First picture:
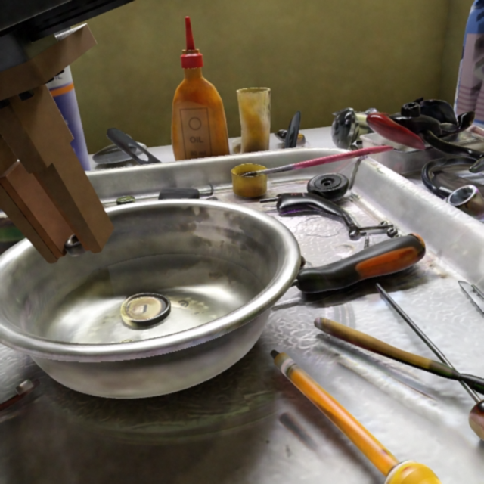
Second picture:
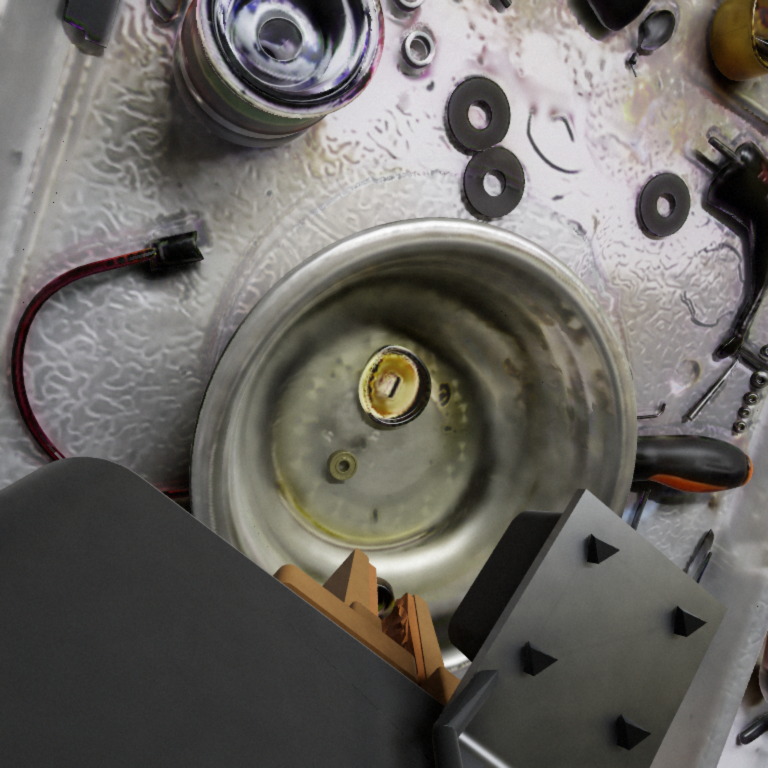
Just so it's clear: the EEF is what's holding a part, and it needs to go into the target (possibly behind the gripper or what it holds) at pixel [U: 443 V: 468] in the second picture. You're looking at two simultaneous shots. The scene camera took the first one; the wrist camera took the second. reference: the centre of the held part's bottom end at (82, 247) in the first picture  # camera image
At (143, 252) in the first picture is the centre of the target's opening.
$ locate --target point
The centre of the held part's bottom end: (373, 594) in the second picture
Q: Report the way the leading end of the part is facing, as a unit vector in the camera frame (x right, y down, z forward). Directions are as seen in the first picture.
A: [0.35, 0.75, 0.57]
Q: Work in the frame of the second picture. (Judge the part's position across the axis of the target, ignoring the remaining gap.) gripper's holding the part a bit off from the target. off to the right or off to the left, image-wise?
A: to the left
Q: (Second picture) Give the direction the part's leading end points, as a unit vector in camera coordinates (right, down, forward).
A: [-0.01, -0.19, 0.98]
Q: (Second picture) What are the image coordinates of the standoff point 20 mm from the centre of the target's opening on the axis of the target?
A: (475, 490)
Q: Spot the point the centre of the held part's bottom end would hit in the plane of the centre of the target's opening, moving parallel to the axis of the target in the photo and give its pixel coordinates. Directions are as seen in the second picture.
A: (348, 559)
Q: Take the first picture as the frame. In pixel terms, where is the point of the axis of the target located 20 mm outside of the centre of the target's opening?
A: (136, 212)
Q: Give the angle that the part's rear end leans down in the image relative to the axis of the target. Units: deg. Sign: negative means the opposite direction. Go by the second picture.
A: 0
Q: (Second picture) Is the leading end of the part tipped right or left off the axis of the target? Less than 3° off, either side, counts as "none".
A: Right
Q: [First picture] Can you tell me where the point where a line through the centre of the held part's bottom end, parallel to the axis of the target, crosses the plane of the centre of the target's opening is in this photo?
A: (94, 295)
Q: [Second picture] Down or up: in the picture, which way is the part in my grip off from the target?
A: down
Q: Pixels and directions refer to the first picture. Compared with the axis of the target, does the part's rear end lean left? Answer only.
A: Yes
